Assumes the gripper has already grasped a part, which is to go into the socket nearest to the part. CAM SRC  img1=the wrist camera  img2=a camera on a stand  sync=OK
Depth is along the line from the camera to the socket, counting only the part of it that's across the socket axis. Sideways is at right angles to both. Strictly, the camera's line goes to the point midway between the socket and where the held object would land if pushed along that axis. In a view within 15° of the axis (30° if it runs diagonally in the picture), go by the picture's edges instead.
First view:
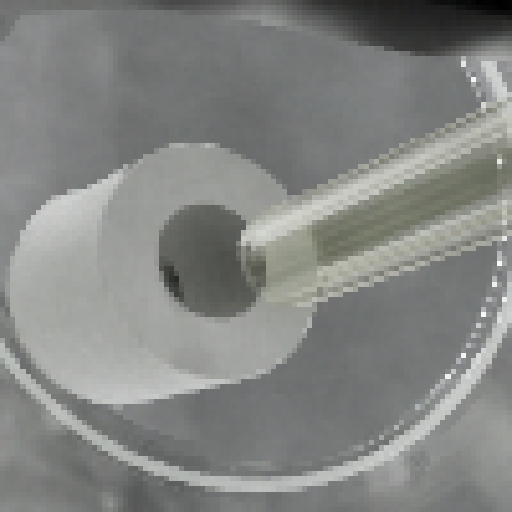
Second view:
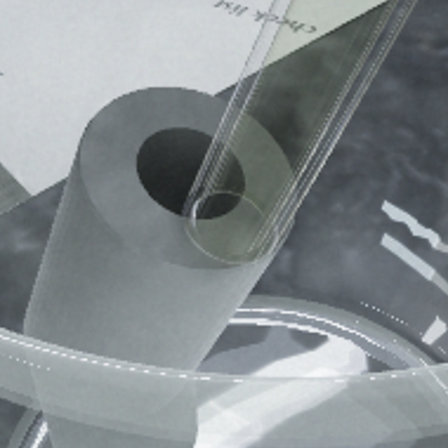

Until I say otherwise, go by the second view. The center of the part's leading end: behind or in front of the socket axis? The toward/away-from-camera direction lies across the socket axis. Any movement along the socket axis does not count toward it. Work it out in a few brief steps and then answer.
The second view: leading end at [229, 224], socket at [191, 172]
The first view: leading end at [284, 259], socket at [212, 261]
Let g be the gap along the axis, d the offset away from the second view's camera, and s the offset to the right in the second view
s ≈ 6.1 mm
In the second view it looks -3.1 mm out along the axis: 0.66 g + 0.75 d - 0.04 s = -3.1
In the first view it looks 2.5 mm across the axis (down is positive): -0.94 d - 0.33 s = 2.5
Solving: g = 1.1 mm, d = -4.8 mm
So: In front
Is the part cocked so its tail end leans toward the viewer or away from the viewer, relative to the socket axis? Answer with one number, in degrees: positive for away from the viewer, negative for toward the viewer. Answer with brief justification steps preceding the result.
If it were straight, the part would be seen about 39° from end-on
It's seen about 41° from end-on
Its tail end leans 41 - 39 = 2° away from the viewer, so its leading end points toward the viewer
So: 2
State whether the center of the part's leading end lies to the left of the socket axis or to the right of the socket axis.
Right
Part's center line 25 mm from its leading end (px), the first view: [369, 224]
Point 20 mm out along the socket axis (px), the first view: [280, 234]
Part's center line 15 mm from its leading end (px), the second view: [279, 128]
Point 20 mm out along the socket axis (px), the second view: [254, 42]
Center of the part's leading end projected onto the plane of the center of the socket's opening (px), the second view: [226, 230]
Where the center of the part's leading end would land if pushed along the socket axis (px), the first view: [280, 260]
